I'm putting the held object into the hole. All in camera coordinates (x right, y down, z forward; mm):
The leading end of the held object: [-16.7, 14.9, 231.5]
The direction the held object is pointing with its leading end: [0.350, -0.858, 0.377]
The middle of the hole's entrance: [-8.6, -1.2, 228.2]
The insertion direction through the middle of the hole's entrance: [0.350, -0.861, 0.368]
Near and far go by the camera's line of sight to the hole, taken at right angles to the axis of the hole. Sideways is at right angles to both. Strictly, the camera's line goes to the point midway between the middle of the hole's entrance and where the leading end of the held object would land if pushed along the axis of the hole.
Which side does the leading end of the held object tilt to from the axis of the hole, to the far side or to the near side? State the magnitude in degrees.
0.6 deg to the far side
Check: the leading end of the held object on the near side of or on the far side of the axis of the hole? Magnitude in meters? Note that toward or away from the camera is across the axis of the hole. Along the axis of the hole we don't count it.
0.0097 m to the far side
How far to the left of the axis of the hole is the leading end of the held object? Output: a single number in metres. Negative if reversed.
+0.0011
